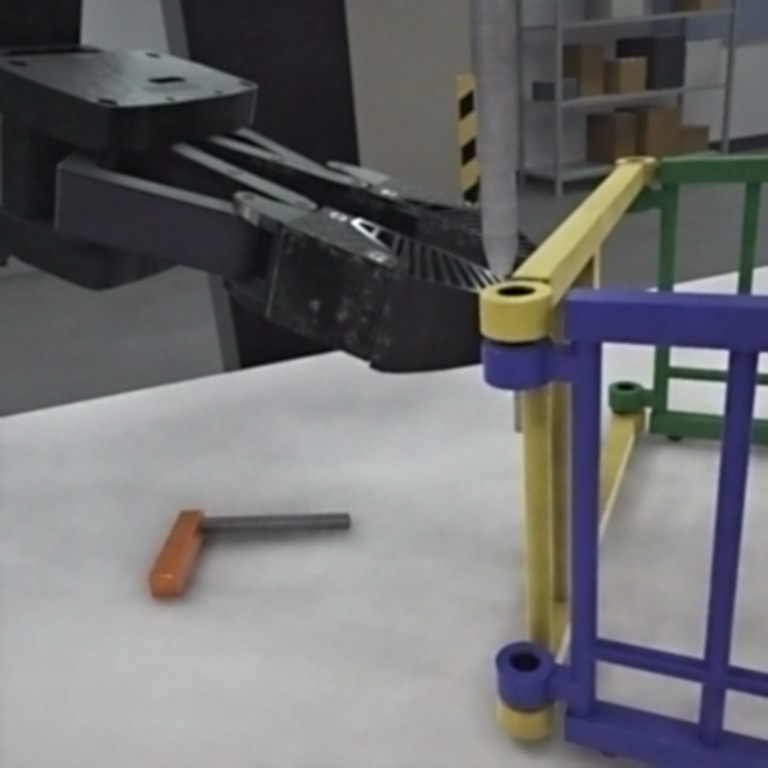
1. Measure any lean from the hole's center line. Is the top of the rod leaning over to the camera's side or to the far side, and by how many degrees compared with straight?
To the far side, 2 degrees.
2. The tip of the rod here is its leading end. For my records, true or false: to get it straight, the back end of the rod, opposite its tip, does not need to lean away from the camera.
True
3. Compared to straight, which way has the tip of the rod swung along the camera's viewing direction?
Toward the camera
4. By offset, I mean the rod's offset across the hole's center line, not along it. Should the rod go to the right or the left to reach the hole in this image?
The right
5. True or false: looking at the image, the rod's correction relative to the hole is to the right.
True
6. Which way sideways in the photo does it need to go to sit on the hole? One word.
right
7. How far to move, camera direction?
9.6 mm away from the camera.
